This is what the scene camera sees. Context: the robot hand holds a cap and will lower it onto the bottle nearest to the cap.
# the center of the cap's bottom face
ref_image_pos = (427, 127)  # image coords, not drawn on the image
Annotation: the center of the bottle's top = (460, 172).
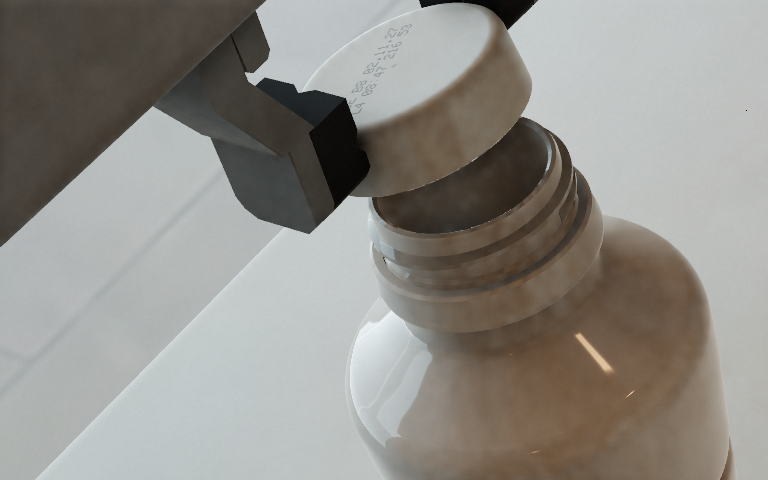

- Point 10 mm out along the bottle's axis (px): (443, 125)
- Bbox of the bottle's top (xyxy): [366, 111, 557, 238]
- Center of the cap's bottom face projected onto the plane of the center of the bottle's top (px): (437, 155)
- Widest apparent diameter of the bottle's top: 201 px
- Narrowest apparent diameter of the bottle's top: 115 px
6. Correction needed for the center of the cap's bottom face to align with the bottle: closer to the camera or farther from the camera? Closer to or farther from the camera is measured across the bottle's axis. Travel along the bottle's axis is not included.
Closer
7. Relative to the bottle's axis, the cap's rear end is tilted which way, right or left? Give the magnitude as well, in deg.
Left, 6.3°
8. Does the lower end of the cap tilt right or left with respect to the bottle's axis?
Right
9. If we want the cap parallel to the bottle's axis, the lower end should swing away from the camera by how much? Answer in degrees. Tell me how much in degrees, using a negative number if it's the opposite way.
+6.8
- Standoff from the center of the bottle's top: 6.1 mm
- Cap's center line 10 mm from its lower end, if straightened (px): (409, 80)
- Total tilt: 9.3°
